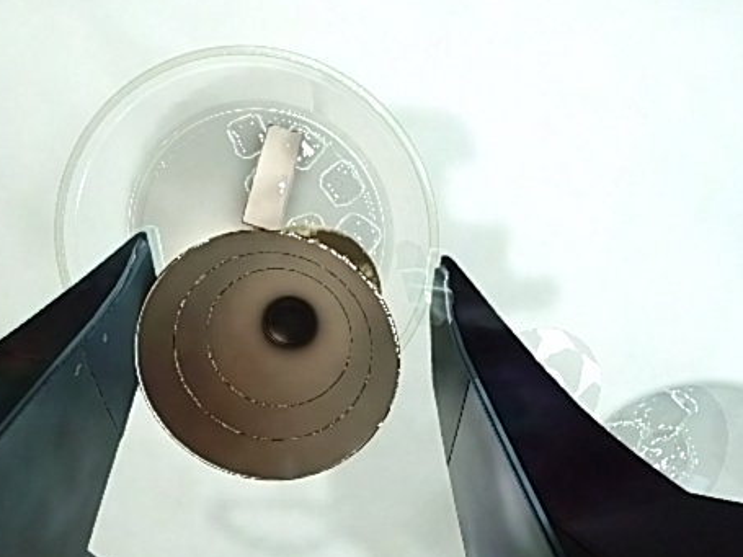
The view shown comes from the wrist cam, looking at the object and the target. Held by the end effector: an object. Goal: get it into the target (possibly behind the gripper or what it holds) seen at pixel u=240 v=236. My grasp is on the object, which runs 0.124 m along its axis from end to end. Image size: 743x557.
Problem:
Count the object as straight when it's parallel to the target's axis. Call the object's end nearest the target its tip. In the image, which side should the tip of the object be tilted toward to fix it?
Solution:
Left

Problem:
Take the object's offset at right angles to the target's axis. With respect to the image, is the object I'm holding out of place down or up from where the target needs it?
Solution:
down

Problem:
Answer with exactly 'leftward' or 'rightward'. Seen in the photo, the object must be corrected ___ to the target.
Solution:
leftward

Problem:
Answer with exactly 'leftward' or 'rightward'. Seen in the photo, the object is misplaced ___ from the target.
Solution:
rightward

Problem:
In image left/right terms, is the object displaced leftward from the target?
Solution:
No
